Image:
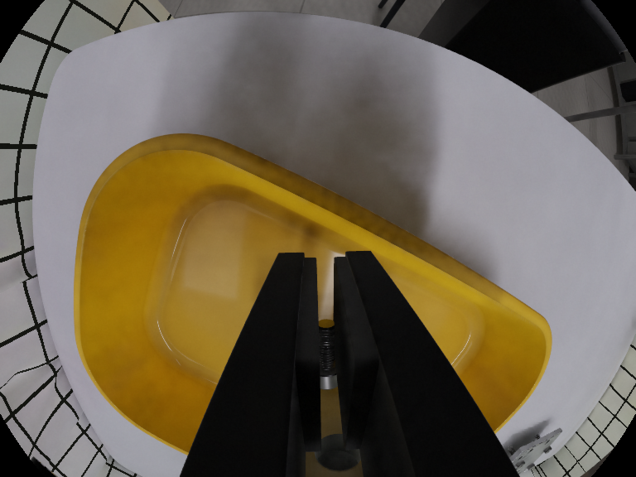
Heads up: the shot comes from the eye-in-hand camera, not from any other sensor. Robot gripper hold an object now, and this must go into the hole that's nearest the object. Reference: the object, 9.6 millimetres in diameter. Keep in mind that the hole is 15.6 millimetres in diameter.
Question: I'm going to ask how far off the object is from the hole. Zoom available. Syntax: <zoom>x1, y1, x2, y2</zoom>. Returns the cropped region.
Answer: <zoom>210, 267, 420, 477</zoom>
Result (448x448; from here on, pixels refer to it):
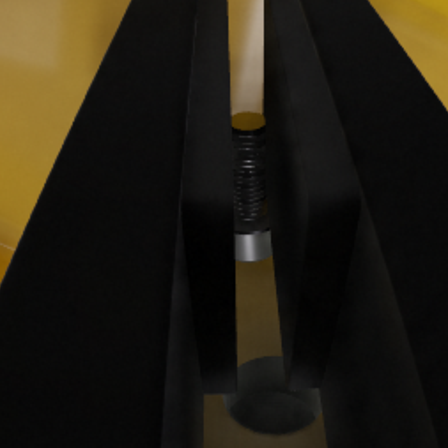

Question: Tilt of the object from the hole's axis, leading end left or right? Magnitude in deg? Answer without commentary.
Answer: Right, 1°

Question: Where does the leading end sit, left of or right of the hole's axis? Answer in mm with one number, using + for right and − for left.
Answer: -5.5

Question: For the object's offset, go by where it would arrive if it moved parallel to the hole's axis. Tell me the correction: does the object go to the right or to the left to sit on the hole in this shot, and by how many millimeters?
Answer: To the right, 5.5 millimeters

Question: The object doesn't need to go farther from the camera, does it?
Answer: No, it doesn't.

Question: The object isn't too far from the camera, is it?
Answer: Yes, it is.
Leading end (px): (247, 241)
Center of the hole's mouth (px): (274, 393)
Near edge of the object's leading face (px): (245, 264)
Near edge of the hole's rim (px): (272, 434)
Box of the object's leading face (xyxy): [214, 221, 281, 264]
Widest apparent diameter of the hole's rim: 103 px
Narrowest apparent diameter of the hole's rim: 78 px
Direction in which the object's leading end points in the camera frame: [0.02, 0.98, 0.18]
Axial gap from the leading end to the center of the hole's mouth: 23.3 mm
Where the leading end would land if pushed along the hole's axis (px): (244, 334)
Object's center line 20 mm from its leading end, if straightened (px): (251, 126)
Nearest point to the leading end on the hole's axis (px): (285, 305)
